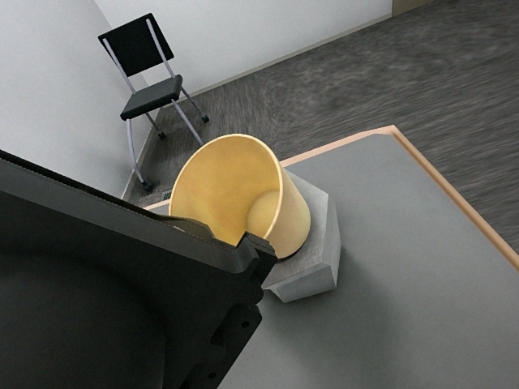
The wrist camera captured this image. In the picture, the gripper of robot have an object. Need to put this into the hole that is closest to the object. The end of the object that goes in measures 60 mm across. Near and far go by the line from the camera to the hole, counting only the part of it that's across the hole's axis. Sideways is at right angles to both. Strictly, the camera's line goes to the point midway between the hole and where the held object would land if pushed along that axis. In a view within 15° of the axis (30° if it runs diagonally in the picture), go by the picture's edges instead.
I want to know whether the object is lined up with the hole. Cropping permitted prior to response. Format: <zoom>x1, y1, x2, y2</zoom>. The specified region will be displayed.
<zoom>200, 100, 380, 280</zoom>
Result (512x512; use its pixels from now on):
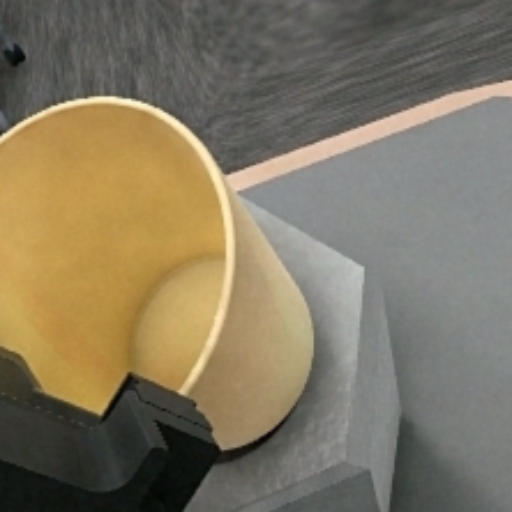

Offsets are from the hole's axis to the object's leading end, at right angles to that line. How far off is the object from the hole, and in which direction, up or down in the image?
3.0 mm up

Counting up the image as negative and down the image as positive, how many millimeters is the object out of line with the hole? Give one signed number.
-3.0 mm

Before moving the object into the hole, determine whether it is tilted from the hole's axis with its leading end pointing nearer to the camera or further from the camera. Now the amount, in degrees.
nearer, 1 degree

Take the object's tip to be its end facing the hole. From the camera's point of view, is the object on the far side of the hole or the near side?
The near side

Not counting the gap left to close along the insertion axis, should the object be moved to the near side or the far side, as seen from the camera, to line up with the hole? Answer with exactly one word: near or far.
far

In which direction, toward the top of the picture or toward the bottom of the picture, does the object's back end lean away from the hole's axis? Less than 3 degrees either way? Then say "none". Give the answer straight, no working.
none
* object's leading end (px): (216, 347)
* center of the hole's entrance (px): (200, 350)
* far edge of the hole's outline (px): (116, 309)
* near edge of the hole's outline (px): (299, 398)
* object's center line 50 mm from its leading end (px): (124, 306)
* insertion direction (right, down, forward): [0.45, 0.29, 0.85]
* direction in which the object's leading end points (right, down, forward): [0.47, 0.28, 0.84]
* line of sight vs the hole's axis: 27 degrees
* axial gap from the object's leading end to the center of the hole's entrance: 1.6 mm
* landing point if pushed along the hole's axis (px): (219, 348)
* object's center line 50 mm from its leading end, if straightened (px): (130, 303)
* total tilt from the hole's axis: 2 degrees
